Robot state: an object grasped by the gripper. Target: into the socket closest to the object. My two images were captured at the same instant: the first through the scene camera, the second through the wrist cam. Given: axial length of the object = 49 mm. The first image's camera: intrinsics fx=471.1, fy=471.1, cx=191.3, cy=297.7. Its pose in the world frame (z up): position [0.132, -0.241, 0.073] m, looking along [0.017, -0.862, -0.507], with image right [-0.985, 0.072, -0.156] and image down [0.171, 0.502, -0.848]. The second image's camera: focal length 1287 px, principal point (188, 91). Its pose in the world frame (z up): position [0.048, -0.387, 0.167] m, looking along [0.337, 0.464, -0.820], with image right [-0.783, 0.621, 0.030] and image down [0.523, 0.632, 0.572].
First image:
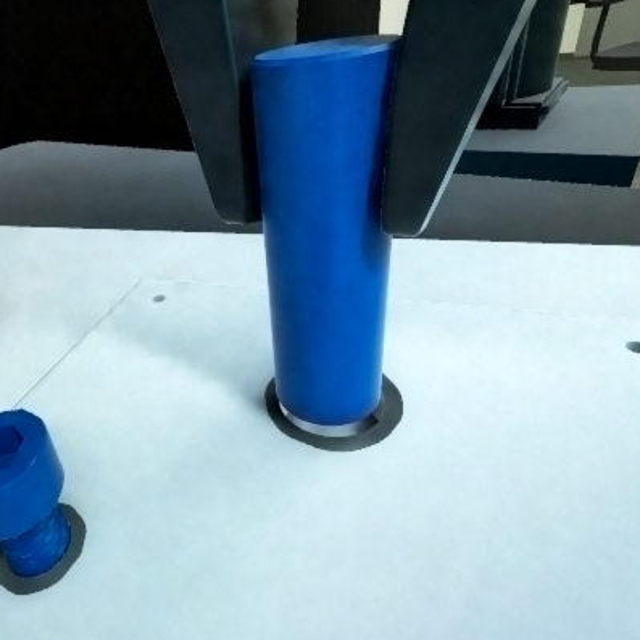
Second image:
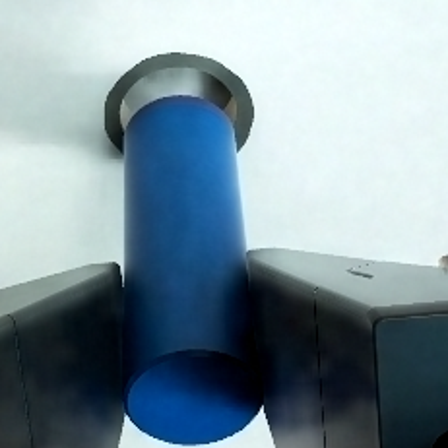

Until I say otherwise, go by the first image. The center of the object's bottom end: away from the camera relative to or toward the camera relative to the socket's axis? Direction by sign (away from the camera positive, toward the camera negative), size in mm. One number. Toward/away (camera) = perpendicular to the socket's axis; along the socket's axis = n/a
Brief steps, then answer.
The first image: leading end at (326, 390), socket at (330, 397)
The second image: leading end at (179, 138), socket at (178, 115)
Let g be the gap along the axis, d the offset away from the first image's camera, and s the offset to the right in the first image
s ≈ -0.6 mm
In the first image it looks 1.1 mm out along the axis: 0.73 g + 0.69 d = 1.1
In the second image it looks 3.2 mm out along the axis: 0.59 g - 0.76 d - 0.27 s = 3.2
Solving: g = 3.0 mm, d = -1.6 mm
=> -1.6
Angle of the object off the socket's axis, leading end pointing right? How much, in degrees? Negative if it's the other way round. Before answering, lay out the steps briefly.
Leading end at (326, 390)
30 mm back along its center line: (325, 216)
If it were straight, that would be at (324, 215)
The difference has a component of 1.1 px right
At about 8.13 px/mm, that's 1.1 / 8.13 = 0.1 mm
Its back end leans asin(0.1 / 30) = 0° that way
=> 0
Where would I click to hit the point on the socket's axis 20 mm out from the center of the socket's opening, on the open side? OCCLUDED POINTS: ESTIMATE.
(330, 294)
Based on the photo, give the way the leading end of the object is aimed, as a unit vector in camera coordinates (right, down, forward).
[0.15, 0.84, 0.51]
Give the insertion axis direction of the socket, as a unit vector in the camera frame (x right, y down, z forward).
[0.16, 0.85, 0.51]
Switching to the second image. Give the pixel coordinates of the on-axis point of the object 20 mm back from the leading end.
(183, 230)
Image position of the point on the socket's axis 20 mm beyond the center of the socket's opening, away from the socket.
(182, 204)
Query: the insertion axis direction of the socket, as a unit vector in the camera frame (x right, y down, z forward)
[-0.03, -0.57, 0.82]
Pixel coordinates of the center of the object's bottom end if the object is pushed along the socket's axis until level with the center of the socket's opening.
(178, 125)
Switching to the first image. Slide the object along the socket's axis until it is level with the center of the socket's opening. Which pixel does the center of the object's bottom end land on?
(326, 404)
